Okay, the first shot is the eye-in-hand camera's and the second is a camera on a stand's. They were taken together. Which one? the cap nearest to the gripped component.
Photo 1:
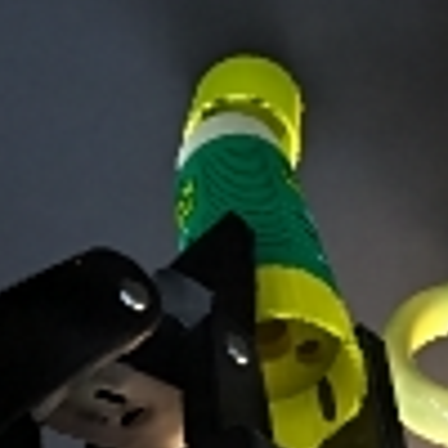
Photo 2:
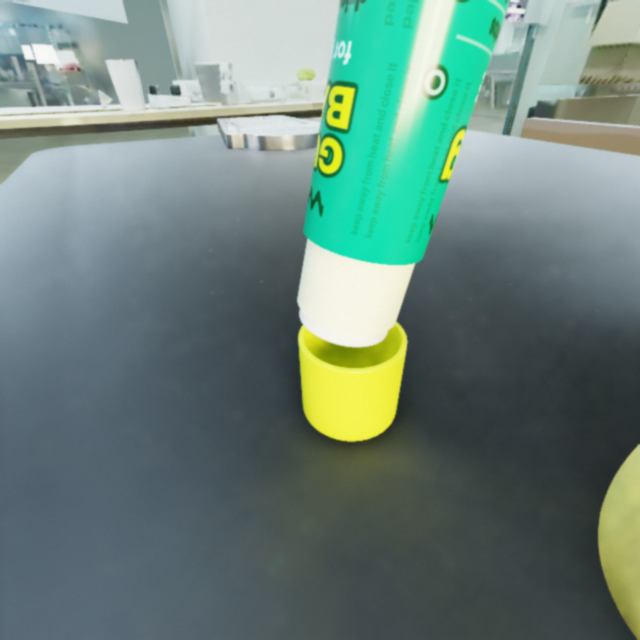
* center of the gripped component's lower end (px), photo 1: x=228, y=156
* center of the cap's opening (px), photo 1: x=240, y=147
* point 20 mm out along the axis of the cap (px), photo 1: x=233, y=183
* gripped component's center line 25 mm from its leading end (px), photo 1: x=236, y=193
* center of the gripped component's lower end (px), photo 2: x=343, y=322
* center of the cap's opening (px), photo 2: x=352, y=335
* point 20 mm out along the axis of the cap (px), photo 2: x=355, y=272
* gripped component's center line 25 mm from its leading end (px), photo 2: x=364, y=235
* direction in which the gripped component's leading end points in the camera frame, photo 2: [-0.18, 0.85, 0.50]
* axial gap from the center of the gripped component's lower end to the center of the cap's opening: 4.5 mm
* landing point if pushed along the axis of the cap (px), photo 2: x=342, y=335
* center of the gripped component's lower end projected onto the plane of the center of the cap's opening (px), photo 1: x=230, y=148

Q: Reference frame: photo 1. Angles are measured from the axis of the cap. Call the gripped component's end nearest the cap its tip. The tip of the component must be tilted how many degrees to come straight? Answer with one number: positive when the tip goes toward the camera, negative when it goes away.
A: +8°

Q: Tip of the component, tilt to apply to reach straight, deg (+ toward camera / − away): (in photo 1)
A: 8°

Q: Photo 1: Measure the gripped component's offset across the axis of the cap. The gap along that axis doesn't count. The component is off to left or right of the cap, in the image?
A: Left

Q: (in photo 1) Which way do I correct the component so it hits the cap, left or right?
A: right

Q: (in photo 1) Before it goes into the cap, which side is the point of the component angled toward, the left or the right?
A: It's angled toward the left.

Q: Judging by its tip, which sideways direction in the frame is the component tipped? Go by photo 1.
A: Left
